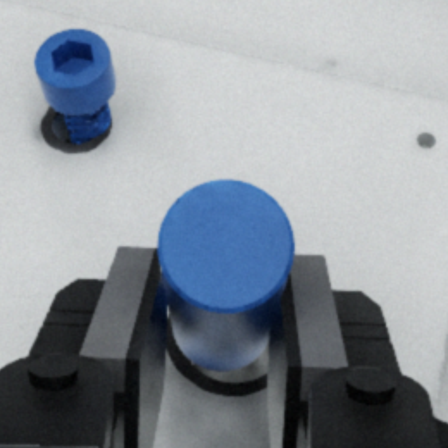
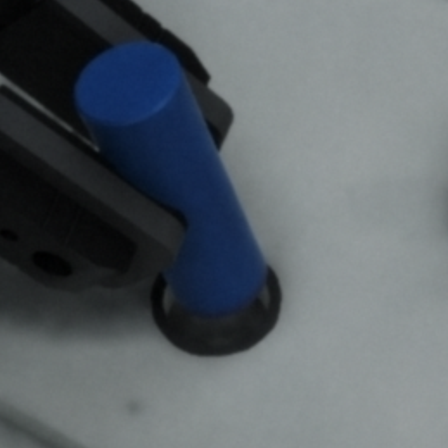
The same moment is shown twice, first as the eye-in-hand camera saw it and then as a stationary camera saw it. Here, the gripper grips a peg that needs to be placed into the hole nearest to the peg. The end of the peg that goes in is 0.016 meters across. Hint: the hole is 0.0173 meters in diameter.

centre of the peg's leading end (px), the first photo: [222, 321]
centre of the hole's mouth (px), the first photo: [234, 331]
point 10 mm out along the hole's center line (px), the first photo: [235, 304]
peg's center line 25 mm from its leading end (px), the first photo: [223, 288]
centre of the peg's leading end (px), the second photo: [220, 280]
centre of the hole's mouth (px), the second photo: [216, 299]
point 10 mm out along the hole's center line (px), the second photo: [214, 267]
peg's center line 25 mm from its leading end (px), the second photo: [177, 187]
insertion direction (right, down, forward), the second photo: [0.01, 0.55, 0.84]
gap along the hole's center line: 3.2 mm
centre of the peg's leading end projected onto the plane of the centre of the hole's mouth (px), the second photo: [221, 290]
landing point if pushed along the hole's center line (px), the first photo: [222, 329]
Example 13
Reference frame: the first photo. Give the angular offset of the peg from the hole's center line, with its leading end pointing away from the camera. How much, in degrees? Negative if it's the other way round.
15
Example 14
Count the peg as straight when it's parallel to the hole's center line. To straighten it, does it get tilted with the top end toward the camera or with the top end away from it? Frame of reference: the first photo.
Top away
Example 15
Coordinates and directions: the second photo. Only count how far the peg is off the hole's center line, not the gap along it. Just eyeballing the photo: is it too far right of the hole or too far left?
It's too far right.
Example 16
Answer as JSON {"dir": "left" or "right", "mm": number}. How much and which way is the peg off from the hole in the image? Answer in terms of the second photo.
{"dir": "right", "mm": 0.9}
